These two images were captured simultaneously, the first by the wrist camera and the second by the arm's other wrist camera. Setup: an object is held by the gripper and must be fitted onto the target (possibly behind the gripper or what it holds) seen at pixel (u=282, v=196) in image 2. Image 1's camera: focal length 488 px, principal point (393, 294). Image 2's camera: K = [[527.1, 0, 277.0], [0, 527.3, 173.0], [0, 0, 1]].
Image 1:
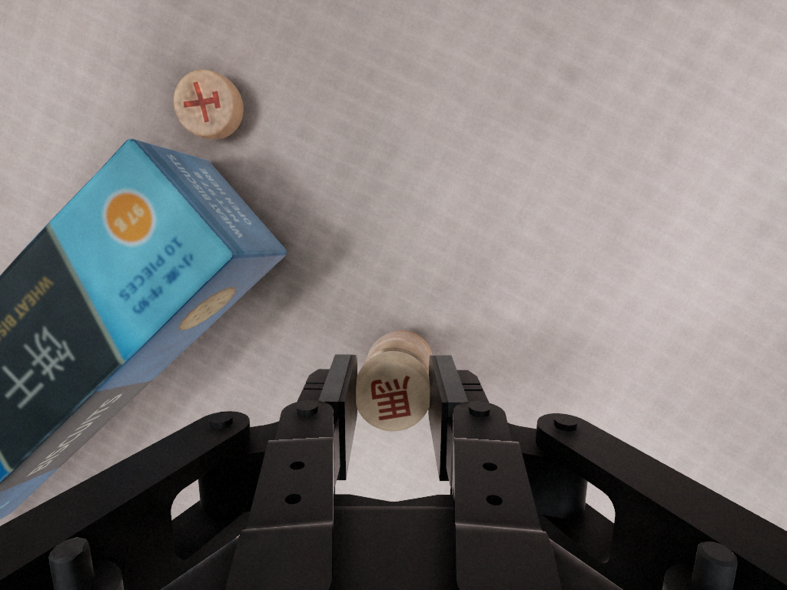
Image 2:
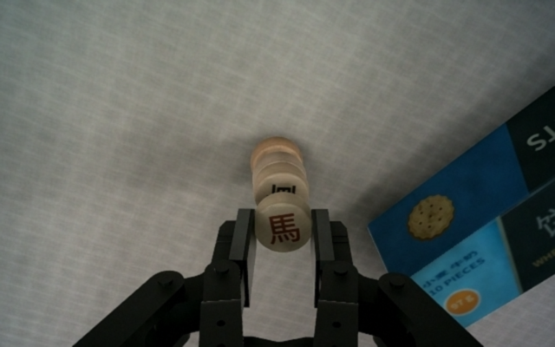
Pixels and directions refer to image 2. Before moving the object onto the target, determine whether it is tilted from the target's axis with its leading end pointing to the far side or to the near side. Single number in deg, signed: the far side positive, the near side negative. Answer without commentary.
+4.1
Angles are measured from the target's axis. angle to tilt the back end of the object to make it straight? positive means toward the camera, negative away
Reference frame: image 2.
-4.1°
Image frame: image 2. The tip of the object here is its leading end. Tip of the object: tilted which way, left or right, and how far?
5.4° to the right
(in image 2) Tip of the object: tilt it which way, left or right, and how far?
5.4° to the left
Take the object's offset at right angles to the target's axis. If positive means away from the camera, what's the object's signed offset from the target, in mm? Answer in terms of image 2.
+2 mm
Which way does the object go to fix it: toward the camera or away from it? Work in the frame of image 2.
Toward the camera, 2 mm.
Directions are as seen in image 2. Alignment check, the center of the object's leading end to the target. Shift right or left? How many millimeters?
Right, 1 mm
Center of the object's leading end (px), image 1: (392, 384)
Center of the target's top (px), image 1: (395, 379)
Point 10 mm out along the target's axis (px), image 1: (392, 389)
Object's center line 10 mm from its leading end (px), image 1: (392, 397)
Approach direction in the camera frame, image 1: [0.10, -0.18, 0.98]
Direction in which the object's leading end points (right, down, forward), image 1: [0.00, -0.24, 0.97]
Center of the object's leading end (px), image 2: (283, 215)
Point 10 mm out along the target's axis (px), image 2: (284, 209)
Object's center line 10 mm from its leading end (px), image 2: (283, 228)
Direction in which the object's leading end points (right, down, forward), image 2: [0.02, -0.47, 0.88]
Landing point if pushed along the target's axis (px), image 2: (281, 201)
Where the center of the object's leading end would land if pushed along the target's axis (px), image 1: (396, 373)
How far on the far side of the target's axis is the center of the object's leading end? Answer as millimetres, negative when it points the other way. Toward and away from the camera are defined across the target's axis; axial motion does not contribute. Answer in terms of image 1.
-2
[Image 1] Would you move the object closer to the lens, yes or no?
No
